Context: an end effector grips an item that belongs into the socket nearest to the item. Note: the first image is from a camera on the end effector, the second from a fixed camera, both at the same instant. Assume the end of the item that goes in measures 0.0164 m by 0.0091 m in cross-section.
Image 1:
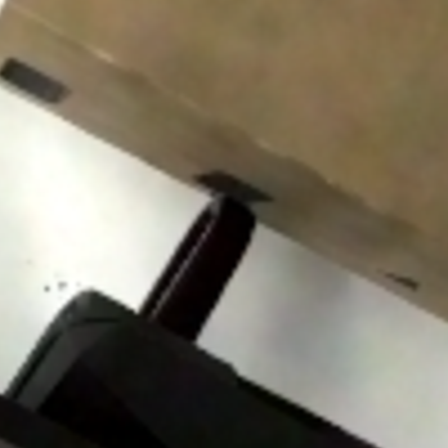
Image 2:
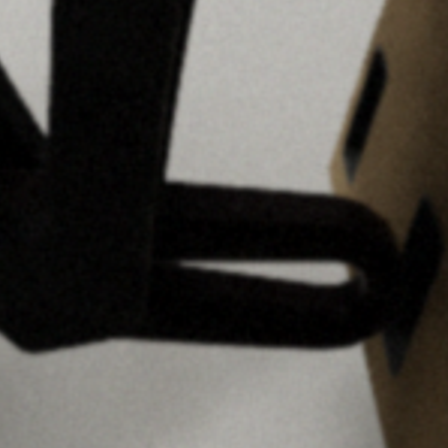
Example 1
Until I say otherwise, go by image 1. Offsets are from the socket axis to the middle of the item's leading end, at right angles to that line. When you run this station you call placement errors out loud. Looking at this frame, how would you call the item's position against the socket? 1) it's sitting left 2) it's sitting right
2
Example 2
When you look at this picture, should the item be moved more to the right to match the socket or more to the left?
left
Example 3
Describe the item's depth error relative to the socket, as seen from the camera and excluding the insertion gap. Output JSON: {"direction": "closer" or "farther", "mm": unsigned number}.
{"direction": "closer", "mm": 1.7}
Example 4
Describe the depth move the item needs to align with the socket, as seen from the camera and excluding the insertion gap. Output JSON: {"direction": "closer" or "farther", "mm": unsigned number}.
{"direction": "farther", "mm": 1.7}
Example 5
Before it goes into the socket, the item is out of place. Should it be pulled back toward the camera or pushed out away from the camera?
Pushed out
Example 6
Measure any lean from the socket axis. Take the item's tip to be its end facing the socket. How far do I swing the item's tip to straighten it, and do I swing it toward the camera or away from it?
7°, away from the camera
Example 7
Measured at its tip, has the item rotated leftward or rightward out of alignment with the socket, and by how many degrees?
Rightward, 6°
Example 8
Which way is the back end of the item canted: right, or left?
It's canted left.
